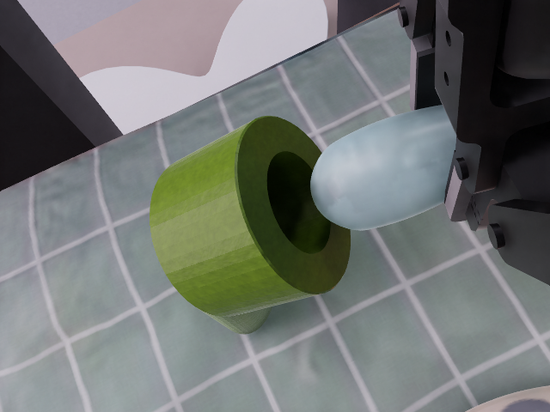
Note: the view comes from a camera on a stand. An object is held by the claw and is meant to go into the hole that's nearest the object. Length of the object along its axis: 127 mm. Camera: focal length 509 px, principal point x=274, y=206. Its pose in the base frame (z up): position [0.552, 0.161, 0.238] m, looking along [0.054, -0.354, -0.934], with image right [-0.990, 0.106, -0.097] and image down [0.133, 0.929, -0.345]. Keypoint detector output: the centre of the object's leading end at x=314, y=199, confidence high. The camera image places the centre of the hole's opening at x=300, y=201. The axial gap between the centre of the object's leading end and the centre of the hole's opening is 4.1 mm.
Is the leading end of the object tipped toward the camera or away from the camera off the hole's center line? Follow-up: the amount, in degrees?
13.3° toward

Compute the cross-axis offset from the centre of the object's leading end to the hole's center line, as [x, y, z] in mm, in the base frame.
[1.2, -0.1, 1.8]

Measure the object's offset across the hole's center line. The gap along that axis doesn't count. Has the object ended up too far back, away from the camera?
Yes

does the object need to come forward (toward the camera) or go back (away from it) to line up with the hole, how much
forward, 2 mm

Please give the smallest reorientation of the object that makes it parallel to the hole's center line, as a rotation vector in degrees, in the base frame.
[-3, 12, -4]
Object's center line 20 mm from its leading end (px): x=371, y=177
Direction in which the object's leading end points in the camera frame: [-0.87, 0.34, 0.36]
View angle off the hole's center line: 58.3°
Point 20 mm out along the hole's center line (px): x=351, y=181
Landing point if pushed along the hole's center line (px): x=304, y=203
